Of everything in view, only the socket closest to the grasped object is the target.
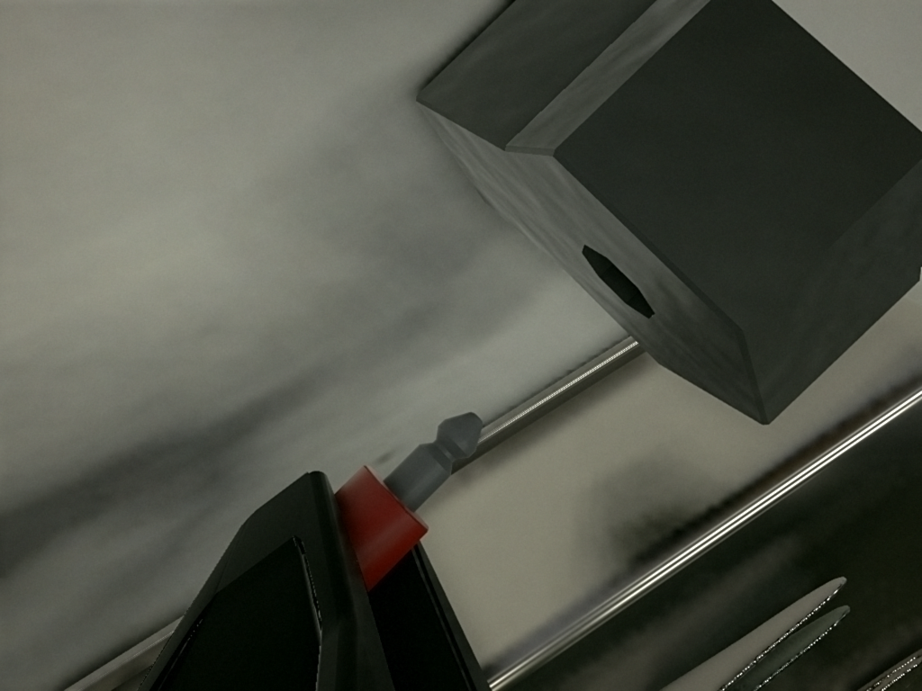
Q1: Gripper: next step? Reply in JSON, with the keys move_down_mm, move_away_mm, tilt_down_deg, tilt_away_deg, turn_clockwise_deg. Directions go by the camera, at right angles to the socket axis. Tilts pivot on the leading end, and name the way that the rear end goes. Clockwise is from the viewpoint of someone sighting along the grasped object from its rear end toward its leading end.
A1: {"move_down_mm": -0.1, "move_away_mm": -3.8, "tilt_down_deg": -1, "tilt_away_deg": 8, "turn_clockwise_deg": 0}
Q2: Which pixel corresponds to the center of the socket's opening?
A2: [617, 282]
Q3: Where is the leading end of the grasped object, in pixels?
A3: [478, 416]
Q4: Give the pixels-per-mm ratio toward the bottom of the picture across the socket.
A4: 7.7
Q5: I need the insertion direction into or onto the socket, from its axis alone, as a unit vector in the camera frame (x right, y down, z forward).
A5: [0.72, -0.69, 0.00]
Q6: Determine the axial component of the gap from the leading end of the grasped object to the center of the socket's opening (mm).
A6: 25.6
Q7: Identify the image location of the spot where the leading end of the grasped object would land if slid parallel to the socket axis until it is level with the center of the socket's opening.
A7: [613, 286]
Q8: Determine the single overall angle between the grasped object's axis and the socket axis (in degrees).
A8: 8
